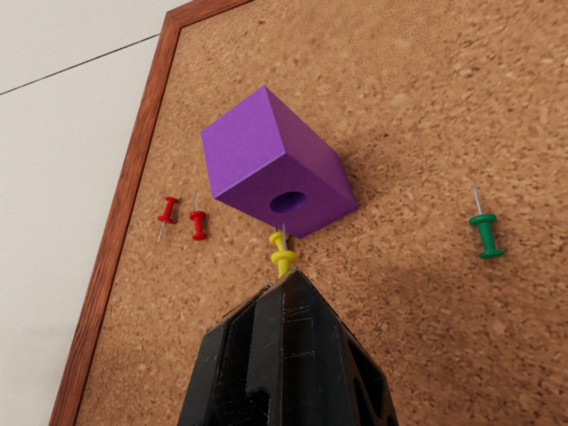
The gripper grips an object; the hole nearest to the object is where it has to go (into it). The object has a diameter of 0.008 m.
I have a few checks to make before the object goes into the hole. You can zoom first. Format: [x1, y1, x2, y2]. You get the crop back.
[210, 170, 340, 300]
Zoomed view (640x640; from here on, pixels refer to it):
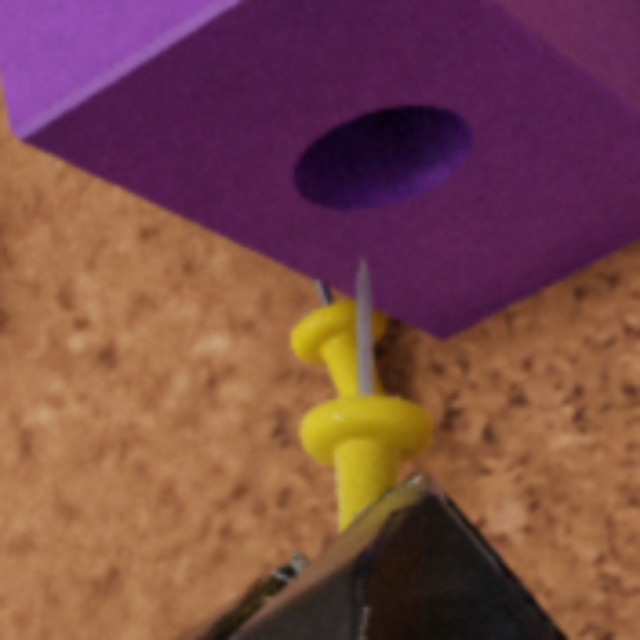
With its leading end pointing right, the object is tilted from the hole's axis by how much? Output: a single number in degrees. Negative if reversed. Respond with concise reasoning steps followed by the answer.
Leading end at (362, 256)
10 mm back along its center line: (366, 401)
If it were straight, that would be at (402, 397)
The difference has a component of 35.9 px left
At about 16.53 px/mm, that's 35.9 / 16.53 = 2.2 mm
Its rear end leans asin(2.2 / 10) = 13° that way, so its leading end points right
Answer: 13
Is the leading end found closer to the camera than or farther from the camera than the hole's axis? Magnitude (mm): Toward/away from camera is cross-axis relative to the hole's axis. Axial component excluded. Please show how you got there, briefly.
Leading end at (362, 256), hole at (383, 159)
Gap along the axis ≈ 8.6 mm
Pushed straight in, it lands at (331, 143)
Its miss has a component of 29.5 px closer to the camera
Scale that way ≈ 7.74 px/mm
Offset = 29.5 / 7.74 = 3.8 mm
Answer: closer, 3.8 mm
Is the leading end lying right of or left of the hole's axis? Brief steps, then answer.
Leading end at (362, 256), hole at (383, 159)
Gap along the axis ≈ 8.6 mm
Pushed straight in, it lands at (331, 143)
Its miss has a component of 45.9 px left
Scale that way ≈ 15.14 px/mm
Offset = 45.9 / 15.14 = 3.0 mm
Answer: left
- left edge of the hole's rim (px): (294, 185)
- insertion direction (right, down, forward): [-0.24, -0.84, 0.49]
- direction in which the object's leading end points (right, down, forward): [-0.02, -0.86, 0.51]
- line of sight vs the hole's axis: 60°
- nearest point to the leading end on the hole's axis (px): (416, 269)
